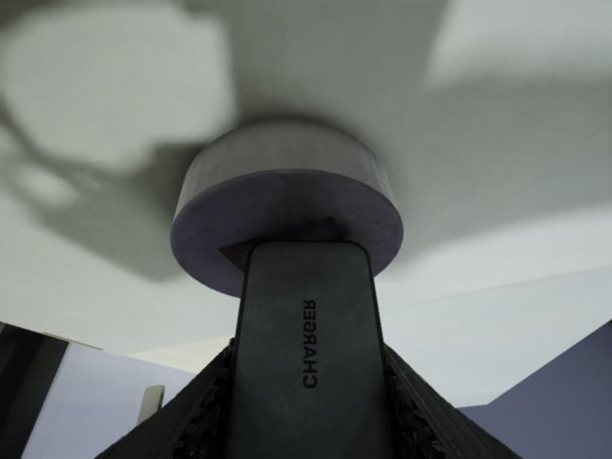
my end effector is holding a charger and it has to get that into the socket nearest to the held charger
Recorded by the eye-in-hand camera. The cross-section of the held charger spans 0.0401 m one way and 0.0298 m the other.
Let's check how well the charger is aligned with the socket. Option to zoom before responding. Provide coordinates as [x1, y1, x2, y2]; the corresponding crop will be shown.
[160, 89, 530, 459]
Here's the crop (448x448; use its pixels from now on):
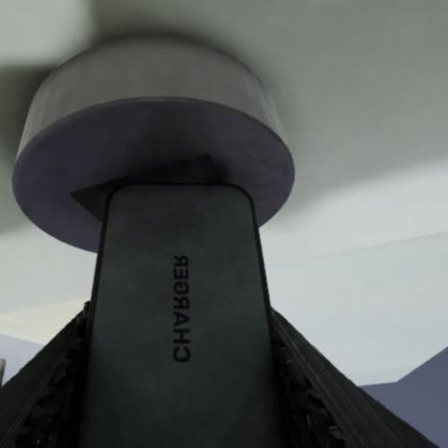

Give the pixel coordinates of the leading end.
(178, 208)

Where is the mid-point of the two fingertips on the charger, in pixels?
(178, 318)

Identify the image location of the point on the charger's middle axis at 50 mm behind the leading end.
(179, 400)

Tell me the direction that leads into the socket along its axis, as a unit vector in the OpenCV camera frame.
[-0.07, -0.79, 0.61]

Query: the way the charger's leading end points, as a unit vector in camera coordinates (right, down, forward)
[0.00, -0.79, 0.61]

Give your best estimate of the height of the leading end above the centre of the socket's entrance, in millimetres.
2.5 mm

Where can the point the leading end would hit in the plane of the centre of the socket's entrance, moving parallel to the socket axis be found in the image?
(177, 201)

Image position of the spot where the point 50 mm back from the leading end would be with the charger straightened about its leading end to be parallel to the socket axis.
(194, 399)

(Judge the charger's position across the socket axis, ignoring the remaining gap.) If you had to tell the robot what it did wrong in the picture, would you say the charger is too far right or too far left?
I'd say it's too far right.

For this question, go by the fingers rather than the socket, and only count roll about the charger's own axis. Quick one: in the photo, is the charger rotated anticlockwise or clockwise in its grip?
It's rotated clockwise in its grip.

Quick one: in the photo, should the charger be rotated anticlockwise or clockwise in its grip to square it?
It should be rotated anticlockwise in its grip.

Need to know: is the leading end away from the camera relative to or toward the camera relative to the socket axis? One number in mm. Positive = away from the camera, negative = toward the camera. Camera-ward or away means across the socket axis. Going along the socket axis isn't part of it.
0.0

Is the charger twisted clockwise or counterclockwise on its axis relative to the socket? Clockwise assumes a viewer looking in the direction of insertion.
Clockwise

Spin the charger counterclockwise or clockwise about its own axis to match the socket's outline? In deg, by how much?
Counterclockwise, 22°

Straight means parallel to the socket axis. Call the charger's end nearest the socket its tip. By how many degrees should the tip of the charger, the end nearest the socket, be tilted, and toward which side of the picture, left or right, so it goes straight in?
4° to the left
